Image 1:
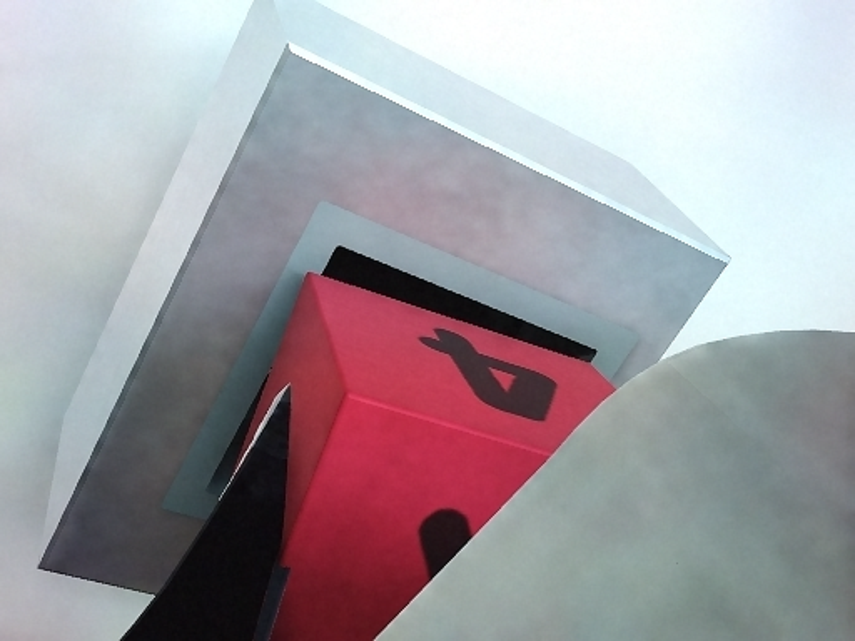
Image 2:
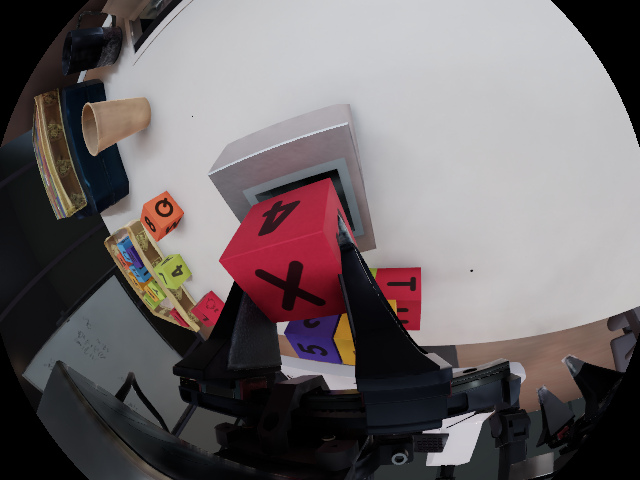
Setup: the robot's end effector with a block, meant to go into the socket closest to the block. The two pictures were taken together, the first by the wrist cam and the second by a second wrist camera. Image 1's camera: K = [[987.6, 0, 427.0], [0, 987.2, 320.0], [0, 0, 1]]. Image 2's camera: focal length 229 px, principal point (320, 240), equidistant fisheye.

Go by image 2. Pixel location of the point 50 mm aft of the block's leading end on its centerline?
(291, 288)
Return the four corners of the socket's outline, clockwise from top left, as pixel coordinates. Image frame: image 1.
(337, 244), (598, 350), (454, 561), (204, 491)
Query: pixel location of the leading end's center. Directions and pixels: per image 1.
(399, 456)
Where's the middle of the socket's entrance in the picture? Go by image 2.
(308, 213)
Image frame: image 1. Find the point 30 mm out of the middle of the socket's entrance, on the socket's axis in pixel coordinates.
(440, 539)
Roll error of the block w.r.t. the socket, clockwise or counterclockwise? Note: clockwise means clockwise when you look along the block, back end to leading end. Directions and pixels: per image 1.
Counterclockwise
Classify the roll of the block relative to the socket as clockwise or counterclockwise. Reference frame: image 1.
Counterclockwise
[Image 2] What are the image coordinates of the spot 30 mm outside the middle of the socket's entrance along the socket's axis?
(310, 248)
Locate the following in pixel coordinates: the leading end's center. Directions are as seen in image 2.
(306, 226)
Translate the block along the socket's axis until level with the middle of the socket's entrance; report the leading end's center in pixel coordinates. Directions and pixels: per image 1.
(389, 422)
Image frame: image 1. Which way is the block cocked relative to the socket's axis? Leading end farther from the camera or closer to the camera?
Farther
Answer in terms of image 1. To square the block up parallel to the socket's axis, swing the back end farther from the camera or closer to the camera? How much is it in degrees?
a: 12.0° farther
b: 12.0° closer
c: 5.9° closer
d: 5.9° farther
a
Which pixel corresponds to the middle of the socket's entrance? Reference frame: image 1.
(402, 420)
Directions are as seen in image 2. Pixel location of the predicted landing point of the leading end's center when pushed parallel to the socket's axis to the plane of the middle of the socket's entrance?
(306, 216)
